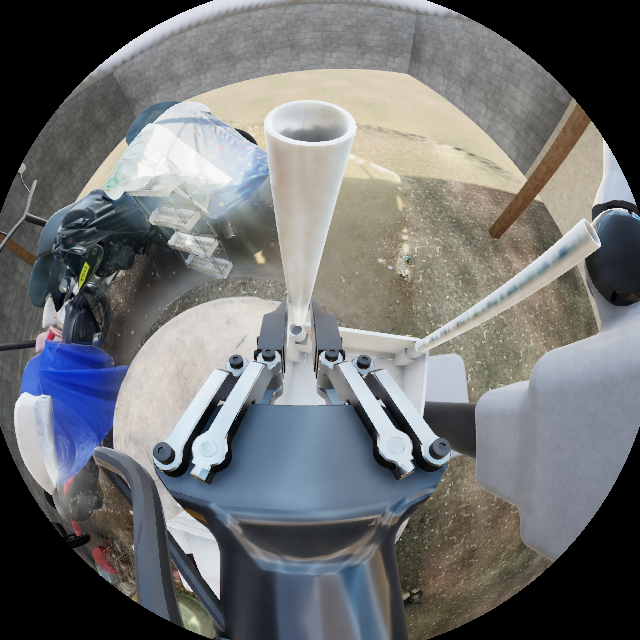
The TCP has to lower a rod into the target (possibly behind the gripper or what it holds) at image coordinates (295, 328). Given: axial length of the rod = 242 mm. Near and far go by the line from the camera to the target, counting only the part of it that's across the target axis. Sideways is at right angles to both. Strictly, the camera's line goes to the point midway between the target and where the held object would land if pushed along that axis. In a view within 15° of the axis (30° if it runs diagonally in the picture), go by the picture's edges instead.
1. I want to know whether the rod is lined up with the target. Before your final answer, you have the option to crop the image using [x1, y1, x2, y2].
[250, 280, 350, 380]
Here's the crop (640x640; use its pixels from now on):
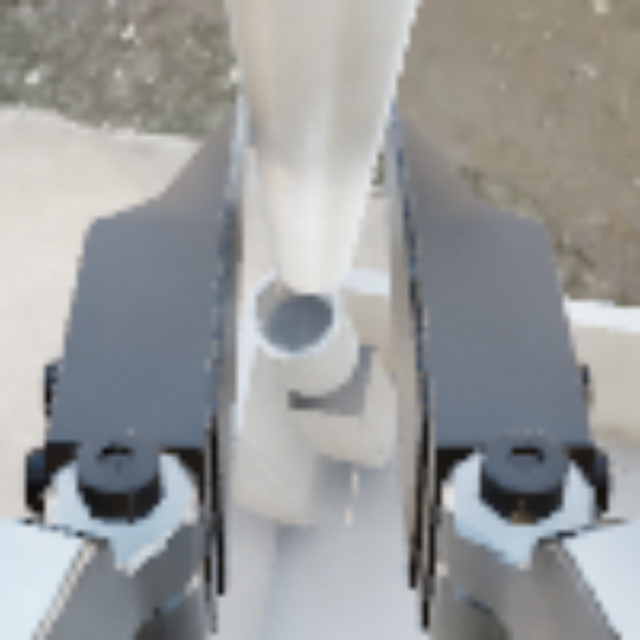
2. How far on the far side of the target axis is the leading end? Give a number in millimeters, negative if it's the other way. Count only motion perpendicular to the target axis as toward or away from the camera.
5.5
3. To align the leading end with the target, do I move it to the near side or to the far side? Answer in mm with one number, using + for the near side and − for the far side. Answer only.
5.5
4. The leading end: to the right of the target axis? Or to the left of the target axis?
Right
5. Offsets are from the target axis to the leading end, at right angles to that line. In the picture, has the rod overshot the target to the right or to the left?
It has overshot to the right.
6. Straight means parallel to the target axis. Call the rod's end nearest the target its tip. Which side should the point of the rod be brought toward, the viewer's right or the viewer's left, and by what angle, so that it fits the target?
The viewer's right, 2°
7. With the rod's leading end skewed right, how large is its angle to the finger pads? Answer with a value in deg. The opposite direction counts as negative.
0
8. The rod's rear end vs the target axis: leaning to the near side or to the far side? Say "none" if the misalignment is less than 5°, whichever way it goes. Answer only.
Near side
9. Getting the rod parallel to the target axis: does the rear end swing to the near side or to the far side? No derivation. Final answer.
Far side
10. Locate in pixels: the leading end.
(311, 255)
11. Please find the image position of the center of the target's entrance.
(293, 311)
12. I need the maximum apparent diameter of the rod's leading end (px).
80 px
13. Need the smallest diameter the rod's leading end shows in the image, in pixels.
79 px
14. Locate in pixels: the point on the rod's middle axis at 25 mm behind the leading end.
(312, 235)
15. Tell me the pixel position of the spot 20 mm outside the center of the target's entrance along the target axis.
(278, 280)
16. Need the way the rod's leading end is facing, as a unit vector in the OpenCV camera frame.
[-0.09, 0.12, 0.99]
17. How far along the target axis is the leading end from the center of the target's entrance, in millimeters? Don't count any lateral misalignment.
Hard to tell from this far: probably 5 to 33 mm. A closer look would help.
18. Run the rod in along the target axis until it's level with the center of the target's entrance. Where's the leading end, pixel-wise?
(317, 269)
